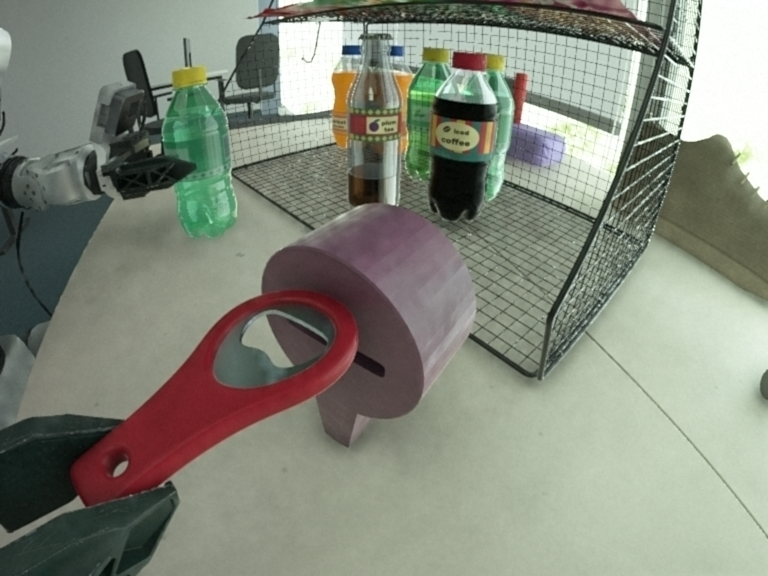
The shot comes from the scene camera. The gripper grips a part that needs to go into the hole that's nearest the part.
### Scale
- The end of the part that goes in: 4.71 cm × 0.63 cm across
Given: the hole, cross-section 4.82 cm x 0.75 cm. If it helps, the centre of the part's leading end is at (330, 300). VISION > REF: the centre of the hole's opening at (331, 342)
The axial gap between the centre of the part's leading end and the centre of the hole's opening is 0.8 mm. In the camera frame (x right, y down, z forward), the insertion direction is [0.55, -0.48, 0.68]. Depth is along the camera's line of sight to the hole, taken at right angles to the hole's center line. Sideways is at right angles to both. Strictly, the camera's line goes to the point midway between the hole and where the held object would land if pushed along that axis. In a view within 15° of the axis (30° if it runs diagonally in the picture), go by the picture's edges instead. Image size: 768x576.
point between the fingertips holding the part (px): (151, 459)
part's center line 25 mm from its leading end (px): (276, 342)
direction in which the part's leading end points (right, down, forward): [0.57, -0.49, 0.66]
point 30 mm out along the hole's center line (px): (274, 392)
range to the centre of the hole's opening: 14.4 cm
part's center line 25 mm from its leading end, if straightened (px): (277, 341)
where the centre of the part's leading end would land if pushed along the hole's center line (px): (332, 298)
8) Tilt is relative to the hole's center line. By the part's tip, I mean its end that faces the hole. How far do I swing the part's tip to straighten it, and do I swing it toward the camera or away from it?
2°, away from the camera
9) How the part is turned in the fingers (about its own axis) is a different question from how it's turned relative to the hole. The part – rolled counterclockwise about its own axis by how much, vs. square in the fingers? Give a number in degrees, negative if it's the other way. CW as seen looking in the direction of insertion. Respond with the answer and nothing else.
6
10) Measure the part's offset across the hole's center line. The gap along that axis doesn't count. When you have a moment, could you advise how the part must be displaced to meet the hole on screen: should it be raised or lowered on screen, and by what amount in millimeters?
Lowered, 11.6 mm
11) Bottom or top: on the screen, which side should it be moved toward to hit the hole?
bottom
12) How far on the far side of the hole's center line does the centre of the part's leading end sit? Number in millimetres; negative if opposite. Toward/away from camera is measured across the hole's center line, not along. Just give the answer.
-18.2
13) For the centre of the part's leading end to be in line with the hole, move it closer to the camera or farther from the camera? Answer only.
farther
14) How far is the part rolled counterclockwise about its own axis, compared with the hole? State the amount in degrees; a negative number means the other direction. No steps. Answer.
6
